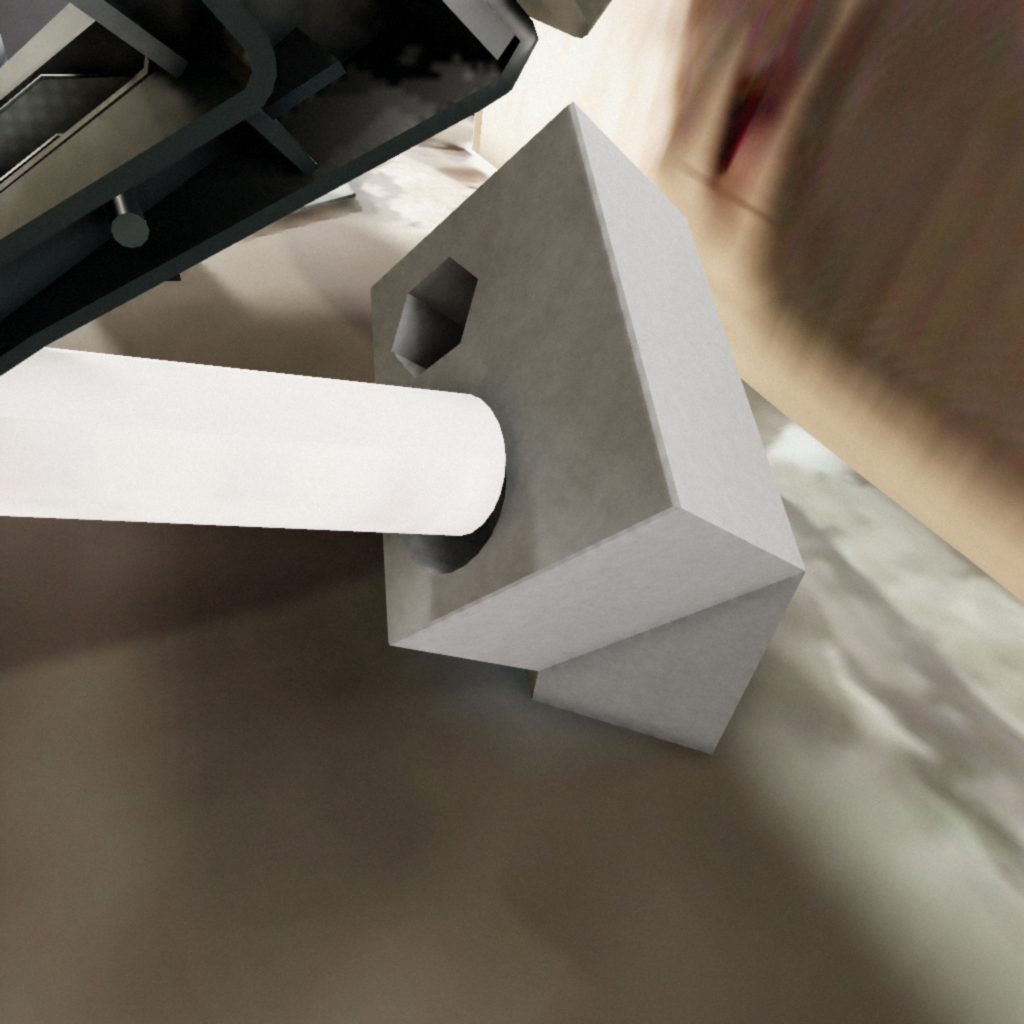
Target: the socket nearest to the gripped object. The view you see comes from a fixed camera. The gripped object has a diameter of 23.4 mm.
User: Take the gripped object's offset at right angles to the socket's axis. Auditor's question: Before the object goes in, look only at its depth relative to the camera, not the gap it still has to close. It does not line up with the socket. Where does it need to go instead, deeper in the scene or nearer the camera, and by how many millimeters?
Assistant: Deeper in the scene, 3.6 mm

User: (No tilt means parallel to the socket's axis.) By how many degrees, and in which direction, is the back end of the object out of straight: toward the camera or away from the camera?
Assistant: 2°, away from the camera

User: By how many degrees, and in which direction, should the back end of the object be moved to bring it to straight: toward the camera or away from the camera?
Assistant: 2°, toward the camera

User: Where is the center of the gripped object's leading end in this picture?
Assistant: (464, 465)

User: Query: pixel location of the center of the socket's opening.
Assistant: (451, 500)

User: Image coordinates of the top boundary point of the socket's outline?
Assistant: (479, 429)

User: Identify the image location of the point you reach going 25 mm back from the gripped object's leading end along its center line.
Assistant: (324, 454)

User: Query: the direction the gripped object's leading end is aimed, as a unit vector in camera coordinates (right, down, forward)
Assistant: [0.78, 0.02, 0.63]

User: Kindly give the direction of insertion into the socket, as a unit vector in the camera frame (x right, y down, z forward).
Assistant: [0.68, 0.26, 0.69]

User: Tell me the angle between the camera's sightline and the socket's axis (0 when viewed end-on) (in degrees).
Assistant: 51

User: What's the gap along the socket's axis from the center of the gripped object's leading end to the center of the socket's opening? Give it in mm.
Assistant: 3.0 mm

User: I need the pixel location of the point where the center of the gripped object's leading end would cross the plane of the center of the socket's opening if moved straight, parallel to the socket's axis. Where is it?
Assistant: (476, 470)
